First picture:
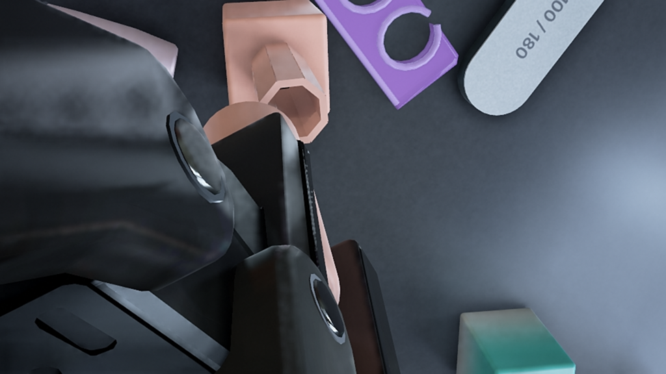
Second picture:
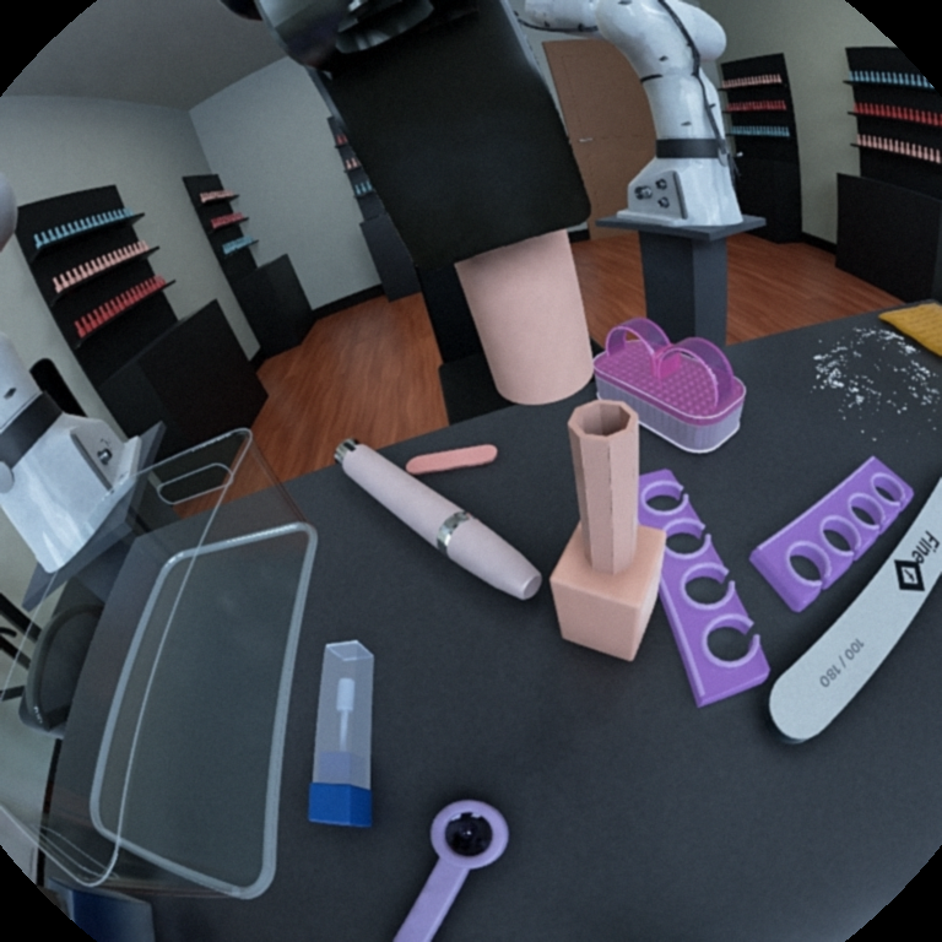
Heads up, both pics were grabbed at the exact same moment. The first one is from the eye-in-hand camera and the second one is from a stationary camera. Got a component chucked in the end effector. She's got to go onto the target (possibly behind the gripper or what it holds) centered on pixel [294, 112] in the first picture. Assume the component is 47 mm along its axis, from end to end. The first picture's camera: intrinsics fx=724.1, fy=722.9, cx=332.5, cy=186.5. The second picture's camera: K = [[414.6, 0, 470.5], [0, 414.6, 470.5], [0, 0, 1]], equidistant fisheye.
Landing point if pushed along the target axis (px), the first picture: [247, 132]
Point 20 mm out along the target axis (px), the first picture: [305, 142]
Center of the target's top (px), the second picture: [603, 419]
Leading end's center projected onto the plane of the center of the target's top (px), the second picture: [553, 422]
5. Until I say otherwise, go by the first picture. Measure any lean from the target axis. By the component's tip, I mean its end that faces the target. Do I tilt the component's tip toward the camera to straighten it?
No.
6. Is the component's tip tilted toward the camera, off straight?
Yes.
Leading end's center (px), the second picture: [544, 372]
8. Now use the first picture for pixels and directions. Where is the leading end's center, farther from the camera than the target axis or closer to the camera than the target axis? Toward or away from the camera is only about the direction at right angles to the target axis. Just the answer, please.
Farther
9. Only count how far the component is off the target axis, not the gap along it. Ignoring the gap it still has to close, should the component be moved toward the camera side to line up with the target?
Yes
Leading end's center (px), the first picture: [249, 149]
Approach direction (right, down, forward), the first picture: [-0.14, -0.34, 0.93]
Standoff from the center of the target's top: 0.0113 m
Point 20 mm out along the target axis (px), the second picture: [592, 322]
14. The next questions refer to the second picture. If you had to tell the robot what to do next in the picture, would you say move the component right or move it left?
I'd say move it right.
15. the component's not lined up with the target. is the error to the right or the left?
to the left
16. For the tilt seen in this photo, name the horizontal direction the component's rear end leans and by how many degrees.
Left, 2°
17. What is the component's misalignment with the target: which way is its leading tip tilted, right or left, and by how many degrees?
Right, 2 degrees
